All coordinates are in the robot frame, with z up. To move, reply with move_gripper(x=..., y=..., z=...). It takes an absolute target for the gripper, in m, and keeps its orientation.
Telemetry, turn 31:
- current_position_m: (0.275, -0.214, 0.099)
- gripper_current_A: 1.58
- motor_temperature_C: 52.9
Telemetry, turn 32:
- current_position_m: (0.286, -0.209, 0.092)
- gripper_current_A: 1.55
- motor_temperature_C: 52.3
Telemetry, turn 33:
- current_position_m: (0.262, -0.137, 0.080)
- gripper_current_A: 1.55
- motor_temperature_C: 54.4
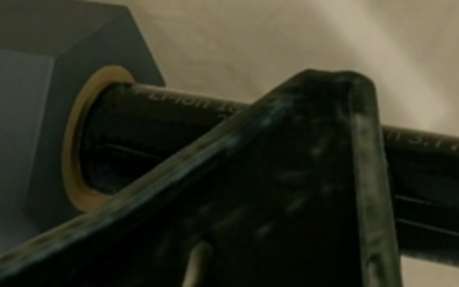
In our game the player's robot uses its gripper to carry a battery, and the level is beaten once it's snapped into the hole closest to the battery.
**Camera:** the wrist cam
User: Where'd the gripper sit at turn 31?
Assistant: (0.275, -0.214, 0.099)
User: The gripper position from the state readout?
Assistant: (0.262, -0.137, 0.080)
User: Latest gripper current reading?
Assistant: 1.55 A
